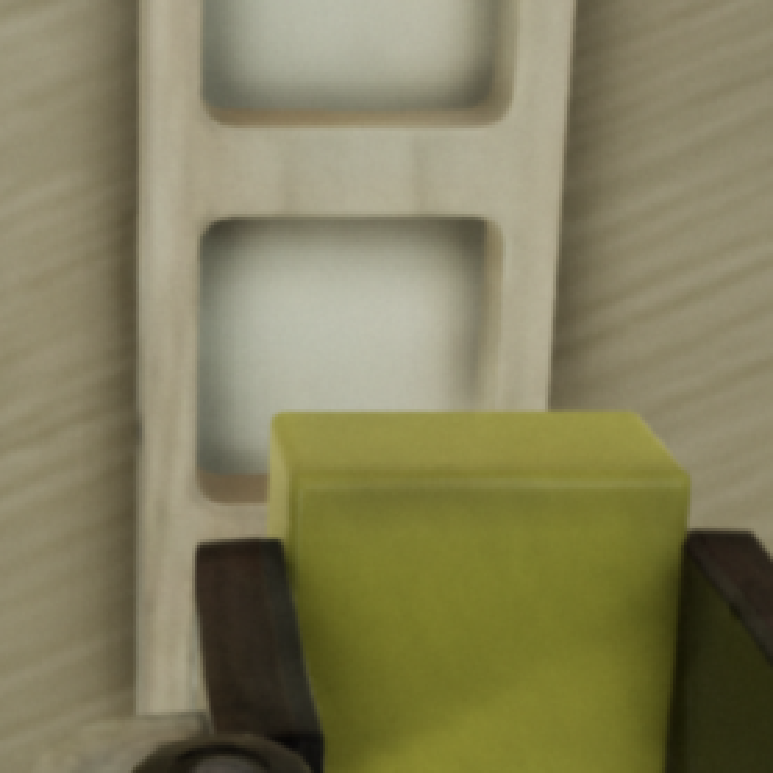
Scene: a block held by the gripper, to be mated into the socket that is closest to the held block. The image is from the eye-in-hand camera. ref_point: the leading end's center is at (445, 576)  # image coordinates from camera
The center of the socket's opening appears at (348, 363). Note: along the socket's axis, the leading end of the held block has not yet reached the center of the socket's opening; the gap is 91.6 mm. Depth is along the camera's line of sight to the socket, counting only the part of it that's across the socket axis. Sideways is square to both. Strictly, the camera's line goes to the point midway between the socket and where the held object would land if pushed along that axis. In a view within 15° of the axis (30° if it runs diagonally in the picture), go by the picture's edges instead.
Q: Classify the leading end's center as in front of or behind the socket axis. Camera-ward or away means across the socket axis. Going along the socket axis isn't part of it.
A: in front

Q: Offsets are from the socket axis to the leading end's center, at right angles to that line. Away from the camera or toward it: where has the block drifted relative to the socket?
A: Toward it
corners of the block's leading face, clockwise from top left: (269, 407), (638, 407), (610, 735), (258, 739)

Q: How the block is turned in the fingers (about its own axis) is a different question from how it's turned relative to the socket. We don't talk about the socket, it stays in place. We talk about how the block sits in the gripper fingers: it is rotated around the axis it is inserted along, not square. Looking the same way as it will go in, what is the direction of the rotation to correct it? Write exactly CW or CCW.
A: CCW

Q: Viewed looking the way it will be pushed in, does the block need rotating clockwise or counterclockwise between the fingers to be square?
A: counterclockwise
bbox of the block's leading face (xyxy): [258, 407, 638, 739]
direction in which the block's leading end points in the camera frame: [-0.07, -0.28, 0.96]
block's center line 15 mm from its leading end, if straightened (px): (481, 650)
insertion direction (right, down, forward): [-0.08, -0.29, 0.95]
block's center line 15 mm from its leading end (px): (479, 649)
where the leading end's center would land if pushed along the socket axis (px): (309, 293)
